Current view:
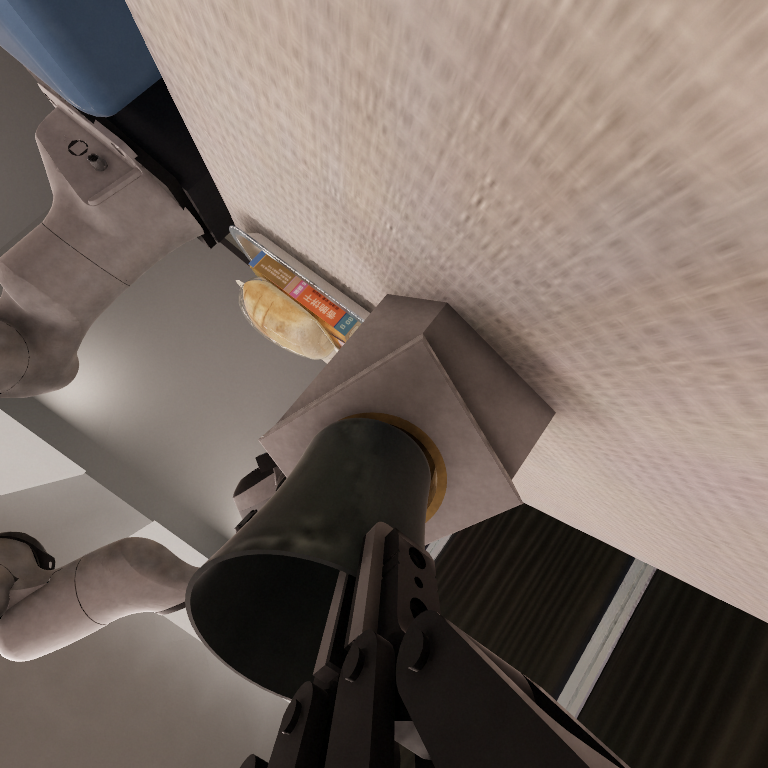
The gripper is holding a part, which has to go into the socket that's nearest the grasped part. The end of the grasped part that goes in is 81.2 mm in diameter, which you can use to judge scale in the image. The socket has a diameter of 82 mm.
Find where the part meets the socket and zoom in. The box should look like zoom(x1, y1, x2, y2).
zoom(220, 240, 590, 610)
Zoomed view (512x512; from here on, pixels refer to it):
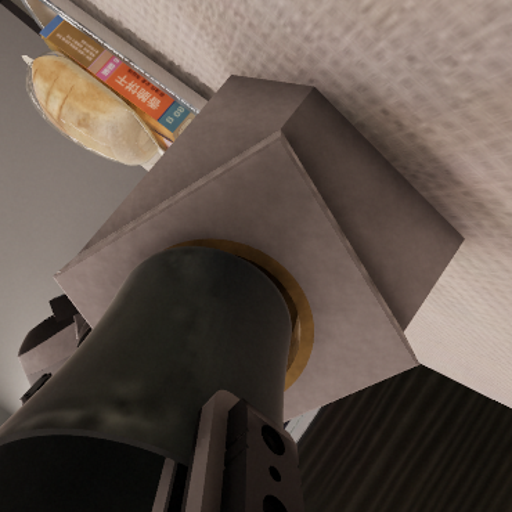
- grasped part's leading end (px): (203, 321)
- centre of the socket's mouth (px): (215, 330)
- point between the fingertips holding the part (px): (226, 456)
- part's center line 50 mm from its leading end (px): (173, 412)
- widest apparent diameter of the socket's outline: 169 px
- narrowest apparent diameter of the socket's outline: 146 px
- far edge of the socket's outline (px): (196, 396)
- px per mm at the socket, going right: 2.1
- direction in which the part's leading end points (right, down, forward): [0.16, -0.38, 0.91]
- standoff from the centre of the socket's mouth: 8.1 mm
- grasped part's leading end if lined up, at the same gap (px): (212, 339)
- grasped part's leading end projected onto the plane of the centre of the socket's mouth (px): (205, 311)
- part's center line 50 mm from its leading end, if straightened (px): (178, 398)
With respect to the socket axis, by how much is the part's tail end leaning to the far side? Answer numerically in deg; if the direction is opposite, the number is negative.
+7.5
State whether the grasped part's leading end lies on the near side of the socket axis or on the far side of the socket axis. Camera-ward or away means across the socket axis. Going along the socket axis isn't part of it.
near side
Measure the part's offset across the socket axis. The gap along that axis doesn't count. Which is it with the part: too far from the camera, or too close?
Too close to the camera, 8.2 mm.
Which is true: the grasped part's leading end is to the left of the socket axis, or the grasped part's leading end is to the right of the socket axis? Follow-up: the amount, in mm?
left, 6.7 mm
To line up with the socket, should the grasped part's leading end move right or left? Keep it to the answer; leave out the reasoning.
right
